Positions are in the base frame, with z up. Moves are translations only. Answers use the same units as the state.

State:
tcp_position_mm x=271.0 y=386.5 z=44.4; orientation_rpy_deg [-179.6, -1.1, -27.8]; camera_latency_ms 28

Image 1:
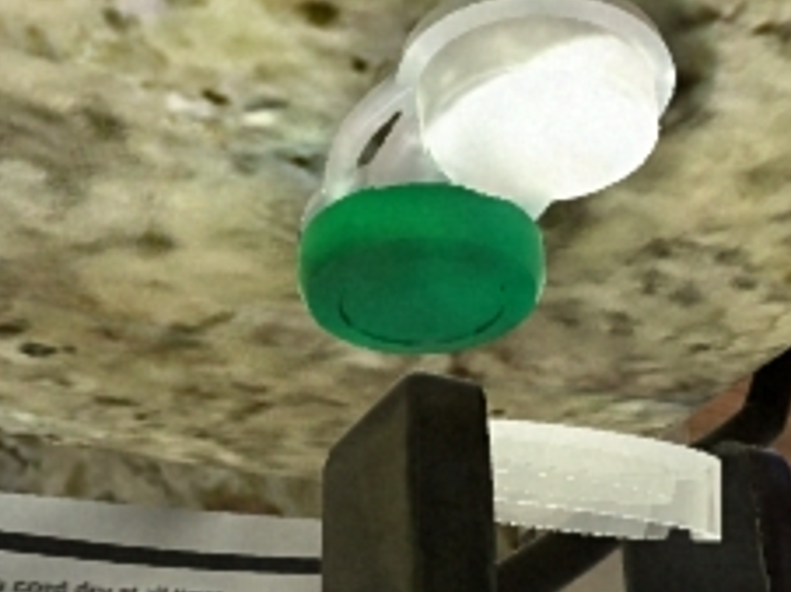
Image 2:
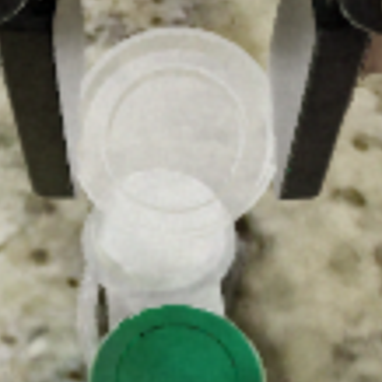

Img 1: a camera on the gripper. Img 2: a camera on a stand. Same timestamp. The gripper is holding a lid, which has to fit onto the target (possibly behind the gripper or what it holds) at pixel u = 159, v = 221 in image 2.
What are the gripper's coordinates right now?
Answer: x=271.0 y=386.5 z=44.4
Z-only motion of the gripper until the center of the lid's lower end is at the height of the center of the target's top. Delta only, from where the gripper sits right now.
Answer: x=0.0 y=0.0 z=-34.5
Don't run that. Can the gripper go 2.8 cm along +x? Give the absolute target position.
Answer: x=299.0 y=386.5 z=44.4
